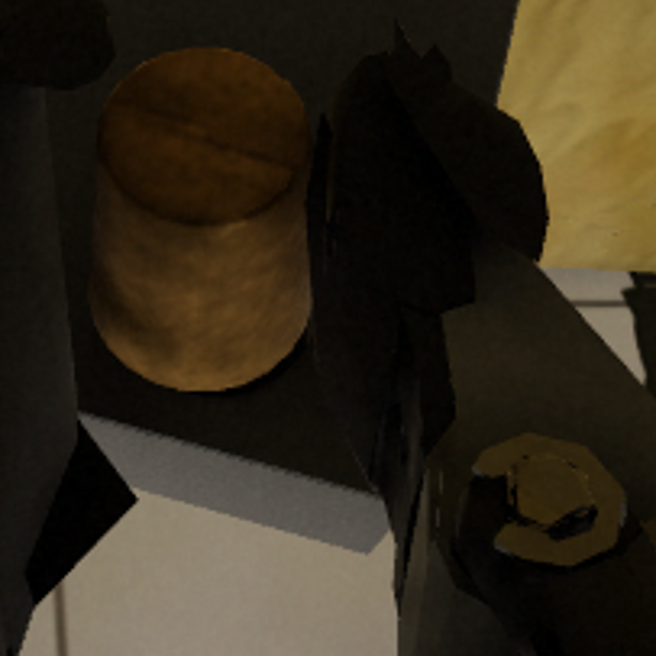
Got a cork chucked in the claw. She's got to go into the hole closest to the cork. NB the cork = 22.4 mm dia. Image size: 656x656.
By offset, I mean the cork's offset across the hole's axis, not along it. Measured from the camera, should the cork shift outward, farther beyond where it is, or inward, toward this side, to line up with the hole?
Outward
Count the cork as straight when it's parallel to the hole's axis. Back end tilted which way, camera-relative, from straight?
Away from the camera.
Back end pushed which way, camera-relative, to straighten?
Toward the camera.
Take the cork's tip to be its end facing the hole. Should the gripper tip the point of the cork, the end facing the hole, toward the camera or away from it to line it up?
Away from it
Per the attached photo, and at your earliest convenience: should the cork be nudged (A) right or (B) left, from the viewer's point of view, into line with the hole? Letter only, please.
A
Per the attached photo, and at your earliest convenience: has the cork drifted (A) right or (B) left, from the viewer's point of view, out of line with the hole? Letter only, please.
B
